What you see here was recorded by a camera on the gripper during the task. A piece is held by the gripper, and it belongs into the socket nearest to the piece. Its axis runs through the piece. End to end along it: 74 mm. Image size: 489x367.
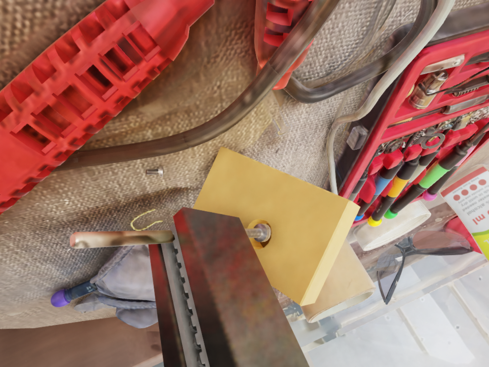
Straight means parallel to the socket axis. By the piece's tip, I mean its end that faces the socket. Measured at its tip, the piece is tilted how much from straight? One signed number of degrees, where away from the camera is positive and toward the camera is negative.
-4°
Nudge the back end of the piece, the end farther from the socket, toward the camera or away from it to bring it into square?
Toward the camera
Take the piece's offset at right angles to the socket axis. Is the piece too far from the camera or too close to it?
Too close to the camera, by 6.5 mm.
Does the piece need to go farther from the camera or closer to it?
Farther from the camera, by 6.5 mm.
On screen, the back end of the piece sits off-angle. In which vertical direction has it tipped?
Down
